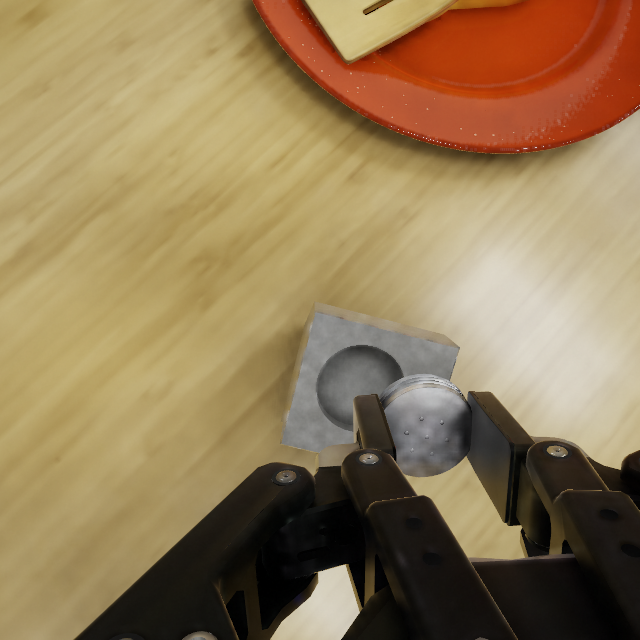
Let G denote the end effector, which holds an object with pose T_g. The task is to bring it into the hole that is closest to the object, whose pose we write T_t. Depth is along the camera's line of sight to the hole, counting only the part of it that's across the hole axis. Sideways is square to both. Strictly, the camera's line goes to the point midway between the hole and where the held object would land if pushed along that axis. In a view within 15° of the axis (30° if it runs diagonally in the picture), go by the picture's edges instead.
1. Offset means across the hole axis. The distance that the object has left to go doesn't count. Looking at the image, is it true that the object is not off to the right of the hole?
No

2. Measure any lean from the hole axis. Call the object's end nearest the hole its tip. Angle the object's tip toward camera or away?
away

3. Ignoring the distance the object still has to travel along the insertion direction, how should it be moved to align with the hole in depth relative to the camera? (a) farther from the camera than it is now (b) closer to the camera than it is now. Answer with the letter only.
b
